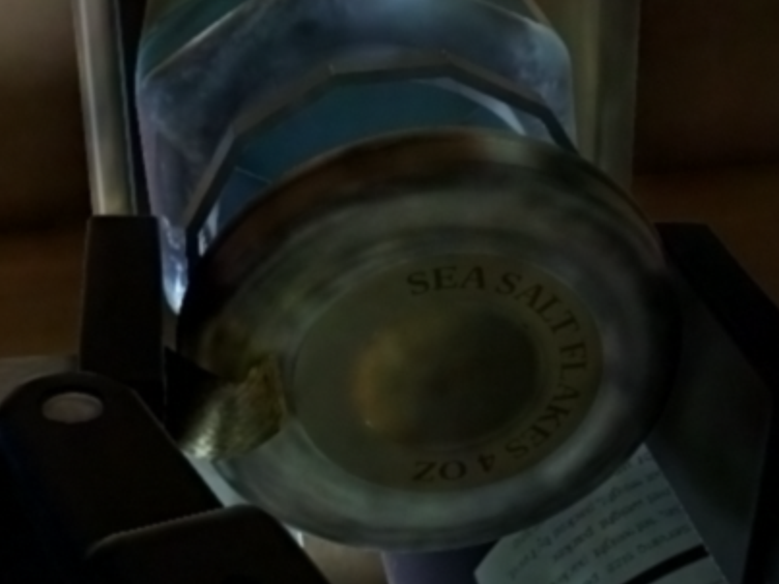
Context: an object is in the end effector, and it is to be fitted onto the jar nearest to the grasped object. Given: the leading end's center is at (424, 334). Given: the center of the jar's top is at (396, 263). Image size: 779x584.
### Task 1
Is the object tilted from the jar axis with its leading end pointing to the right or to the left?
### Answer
Right
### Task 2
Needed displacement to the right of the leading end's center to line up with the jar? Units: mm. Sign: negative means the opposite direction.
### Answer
-0.1
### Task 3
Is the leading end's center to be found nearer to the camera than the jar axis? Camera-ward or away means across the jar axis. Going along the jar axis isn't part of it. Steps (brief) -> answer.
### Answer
Leading end at (424, 334), jar at (396, 263)
Gap along the axis ≈ 6.1 mm
Pushed straight on, it lands at (413, 304)
Its miss has a component of 44.7 px further from the camera
Scale that way ≈ 8.42 px/mm
Offset = 44.7 / 8.42 = 5.3 mm
Final answer: No
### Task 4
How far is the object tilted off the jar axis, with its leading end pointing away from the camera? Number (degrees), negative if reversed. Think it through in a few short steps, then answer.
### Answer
If it were straight, the object would be seen about 33° from end-on
It's seen about 41° from end-on
Its rear end leans 41 - 33 = 8° further from the camera, so its leading end points nearer to the camera
Final answer: -8
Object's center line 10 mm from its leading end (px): (441, 402)
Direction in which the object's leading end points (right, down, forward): [-0.07, -0.52, 0.85]
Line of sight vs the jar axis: 30 deg
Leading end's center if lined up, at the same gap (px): (407, 292)
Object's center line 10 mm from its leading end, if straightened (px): (445, 389)
